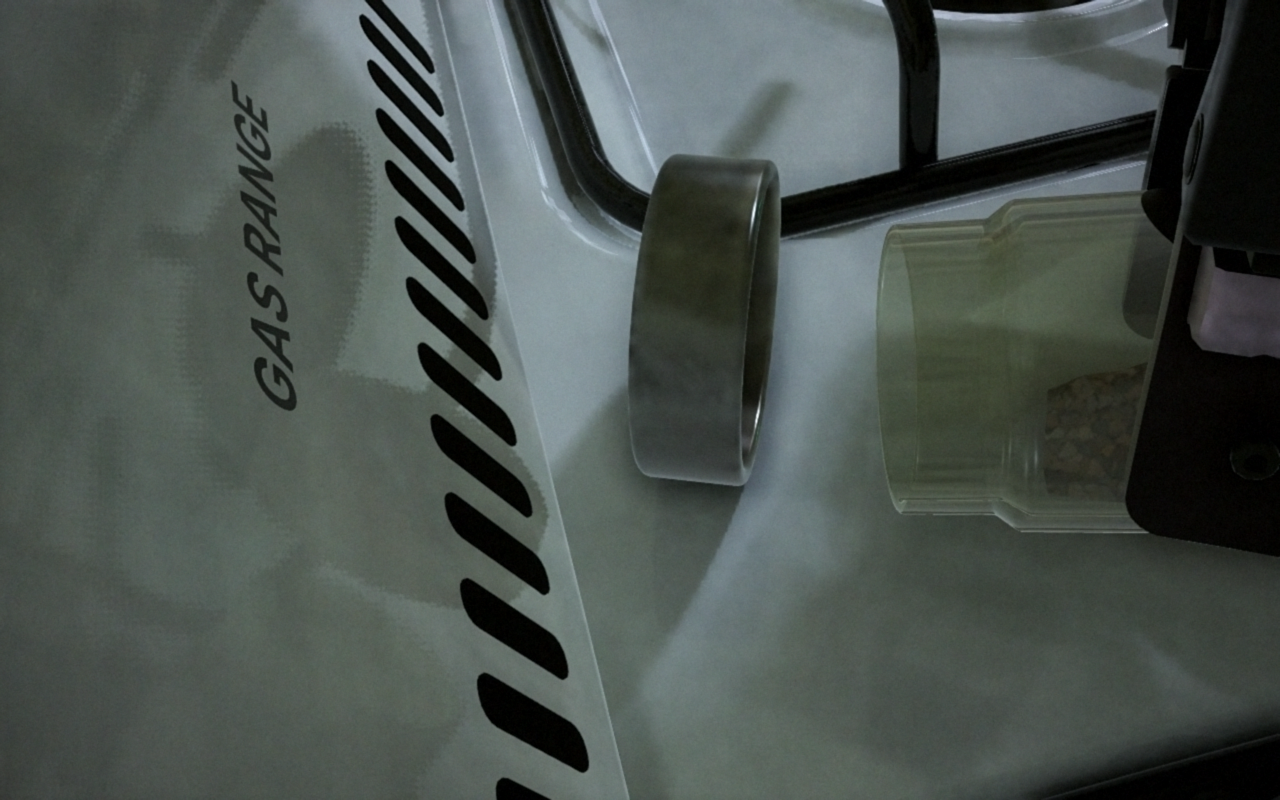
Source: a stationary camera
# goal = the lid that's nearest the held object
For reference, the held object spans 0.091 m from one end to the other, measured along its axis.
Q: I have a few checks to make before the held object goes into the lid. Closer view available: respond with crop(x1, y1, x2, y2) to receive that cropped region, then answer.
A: crop(650, 40, 1240, 630)
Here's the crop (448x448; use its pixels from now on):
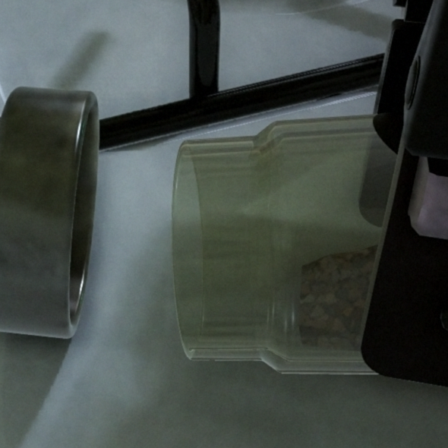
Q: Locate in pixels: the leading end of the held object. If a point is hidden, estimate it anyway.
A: (188, 250)
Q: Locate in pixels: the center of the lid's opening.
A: (84, 216)
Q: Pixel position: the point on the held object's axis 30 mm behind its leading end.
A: (372, 244)
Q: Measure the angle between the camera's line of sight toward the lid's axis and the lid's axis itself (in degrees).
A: 85°
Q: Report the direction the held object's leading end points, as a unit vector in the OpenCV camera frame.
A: [-0.95, 0.03, 0.32]
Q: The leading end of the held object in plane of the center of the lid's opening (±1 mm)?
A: No
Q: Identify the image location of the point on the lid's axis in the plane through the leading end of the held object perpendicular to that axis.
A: (190, 225)
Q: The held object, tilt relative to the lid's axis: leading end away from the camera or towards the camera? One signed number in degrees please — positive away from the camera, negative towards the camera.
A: 9
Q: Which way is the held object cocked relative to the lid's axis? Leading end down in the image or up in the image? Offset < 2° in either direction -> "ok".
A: Down
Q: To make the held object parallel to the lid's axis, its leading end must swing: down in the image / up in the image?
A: Up
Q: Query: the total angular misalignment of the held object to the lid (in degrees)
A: 11°
